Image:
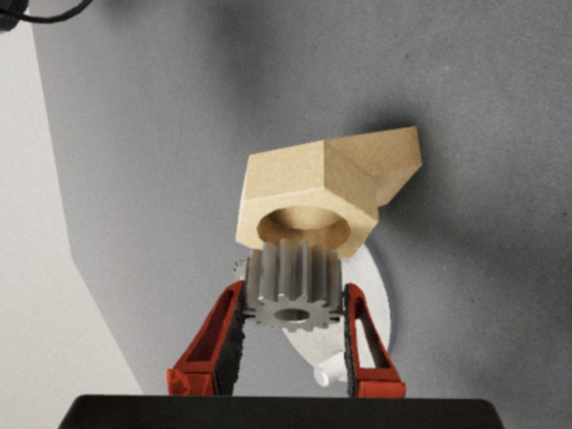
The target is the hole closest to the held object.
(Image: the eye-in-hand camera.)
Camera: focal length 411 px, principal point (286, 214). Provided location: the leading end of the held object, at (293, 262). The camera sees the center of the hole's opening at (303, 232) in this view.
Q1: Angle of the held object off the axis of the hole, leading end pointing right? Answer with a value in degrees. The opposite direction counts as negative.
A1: -0.4
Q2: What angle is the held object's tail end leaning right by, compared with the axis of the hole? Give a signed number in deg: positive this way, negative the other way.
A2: 0.4
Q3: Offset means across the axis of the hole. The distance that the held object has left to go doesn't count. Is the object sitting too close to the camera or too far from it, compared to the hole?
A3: Too far
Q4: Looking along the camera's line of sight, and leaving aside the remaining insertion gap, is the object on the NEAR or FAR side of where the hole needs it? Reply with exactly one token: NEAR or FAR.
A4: FAR
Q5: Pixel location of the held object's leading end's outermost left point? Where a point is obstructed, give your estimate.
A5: (247, 261)
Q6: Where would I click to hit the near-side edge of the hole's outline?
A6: (304, 205)
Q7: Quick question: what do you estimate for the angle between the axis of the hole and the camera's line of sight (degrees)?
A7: 58.4°
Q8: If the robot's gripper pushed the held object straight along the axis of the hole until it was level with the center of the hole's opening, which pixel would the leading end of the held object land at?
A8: (294, 237)
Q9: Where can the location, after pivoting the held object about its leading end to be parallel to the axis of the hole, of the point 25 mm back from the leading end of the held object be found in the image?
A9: (292, 315)
